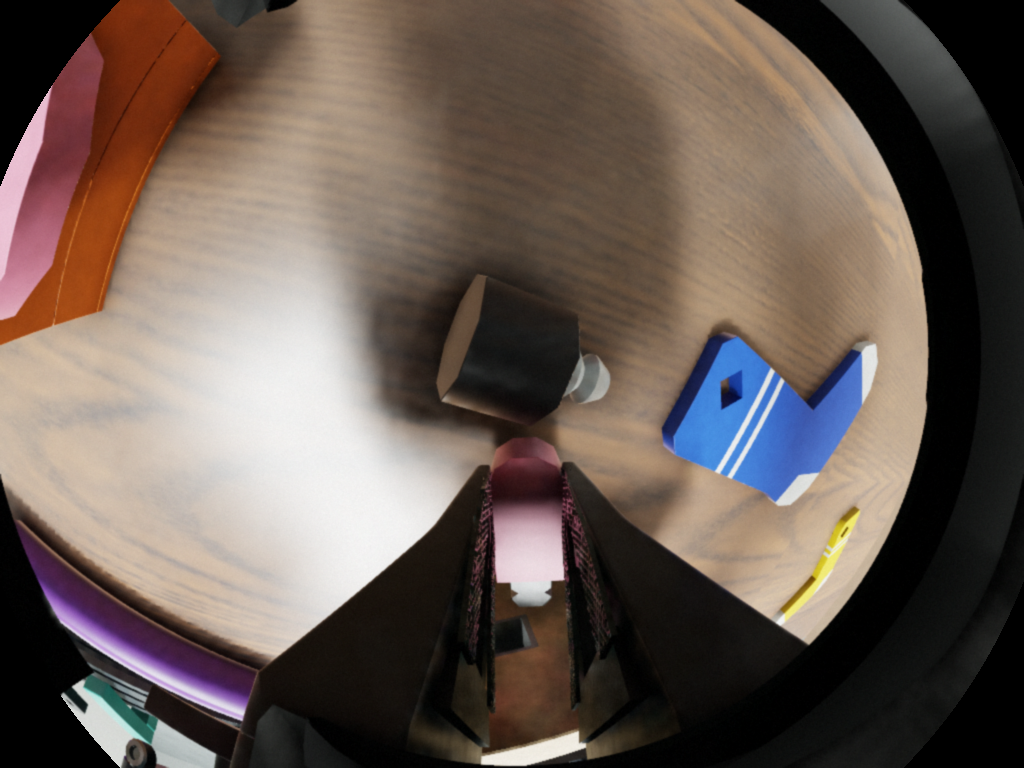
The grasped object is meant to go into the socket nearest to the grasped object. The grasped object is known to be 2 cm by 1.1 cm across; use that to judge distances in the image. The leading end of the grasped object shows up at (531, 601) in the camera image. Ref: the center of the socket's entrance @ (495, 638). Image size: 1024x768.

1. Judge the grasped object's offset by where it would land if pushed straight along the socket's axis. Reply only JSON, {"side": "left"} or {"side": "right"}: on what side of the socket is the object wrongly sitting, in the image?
{"side": "right"}
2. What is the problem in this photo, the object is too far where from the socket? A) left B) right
B
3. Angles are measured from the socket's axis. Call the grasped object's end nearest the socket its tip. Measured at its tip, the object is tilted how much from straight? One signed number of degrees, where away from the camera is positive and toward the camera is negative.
-2.1°
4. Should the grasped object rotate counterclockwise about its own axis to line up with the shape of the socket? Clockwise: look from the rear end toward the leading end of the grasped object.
yes
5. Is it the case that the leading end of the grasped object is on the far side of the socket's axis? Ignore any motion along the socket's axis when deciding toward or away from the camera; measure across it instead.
yes
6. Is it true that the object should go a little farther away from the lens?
No
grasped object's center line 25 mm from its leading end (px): (529, 548)
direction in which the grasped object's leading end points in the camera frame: [0.06, 0.95, 0.30]
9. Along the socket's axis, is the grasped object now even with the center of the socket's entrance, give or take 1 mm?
no
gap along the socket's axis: 10 mm
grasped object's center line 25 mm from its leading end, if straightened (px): (529, 550)
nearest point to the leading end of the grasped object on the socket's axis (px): (492, 622)
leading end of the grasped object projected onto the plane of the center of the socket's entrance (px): (532, 617)
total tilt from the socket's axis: 2.1°
